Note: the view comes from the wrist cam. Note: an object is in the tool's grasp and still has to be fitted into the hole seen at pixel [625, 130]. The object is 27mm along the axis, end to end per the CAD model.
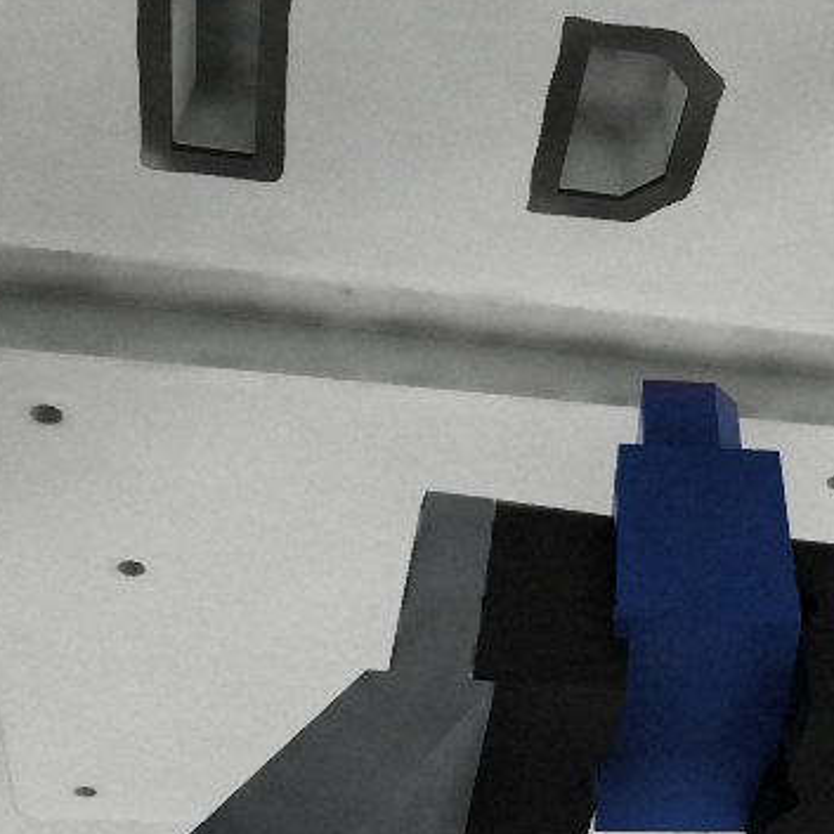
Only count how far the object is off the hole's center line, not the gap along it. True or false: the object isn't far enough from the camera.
False
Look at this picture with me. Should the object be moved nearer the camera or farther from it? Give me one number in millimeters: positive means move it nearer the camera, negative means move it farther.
+12 mm
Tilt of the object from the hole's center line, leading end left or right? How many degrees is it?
Right, 1°
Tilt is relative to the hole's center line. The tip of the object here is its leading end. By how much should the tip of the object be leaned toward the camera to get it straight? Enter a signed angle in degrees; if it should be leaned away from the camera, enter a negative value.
12°
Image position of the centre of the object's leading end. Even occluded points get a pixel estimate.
(681, 460)
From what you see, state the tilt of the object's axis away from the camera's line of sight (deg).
42°
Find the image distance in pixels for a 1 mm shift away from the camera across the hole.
8.1
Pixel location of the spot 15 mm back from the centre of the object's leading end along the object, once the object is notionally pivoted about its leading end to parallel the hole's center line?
(689, 623)
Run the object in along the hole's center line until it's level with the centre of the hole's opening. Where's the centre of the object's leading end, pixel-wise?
(669, 219)
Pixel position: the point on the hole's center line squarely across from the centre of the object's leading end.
(629, 370)
